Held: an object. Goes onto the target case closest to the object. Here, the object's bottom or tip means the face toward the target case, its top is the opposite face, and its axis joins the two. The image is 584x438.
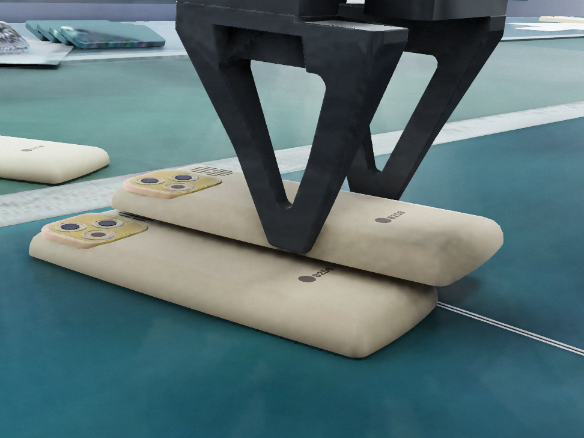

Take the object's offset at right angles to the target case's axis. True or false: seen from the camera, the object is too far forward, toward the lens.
False

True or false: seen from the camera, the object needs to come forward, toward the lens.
True

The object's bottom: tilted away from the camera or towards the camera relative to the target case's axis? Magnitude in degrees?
0°

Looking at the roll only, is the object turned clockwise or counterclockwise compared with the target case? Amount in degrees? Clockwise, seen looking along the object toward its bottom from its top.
1° clockwise

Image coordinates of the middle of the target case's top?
(220, 249)

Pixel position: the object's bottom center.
(296, 223)

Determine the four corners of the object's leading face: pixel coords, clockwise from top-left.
(99, 207), (193, 179), (511, 241), (448, 290)

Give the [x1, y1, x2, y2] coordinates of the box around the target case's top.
[30, 201, 428, 318]

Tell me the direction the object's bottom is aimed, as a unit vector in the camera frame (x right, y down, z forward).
[-0.03, 0.96, 0.28]

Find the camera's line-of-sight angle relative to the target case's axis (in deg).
72

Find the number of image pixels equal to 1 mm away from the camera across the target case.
1.0

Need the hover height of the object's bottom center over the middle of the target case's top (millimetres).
3.4

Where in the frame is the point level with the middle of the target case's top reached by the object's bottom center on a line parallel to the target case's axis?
(296, 233)
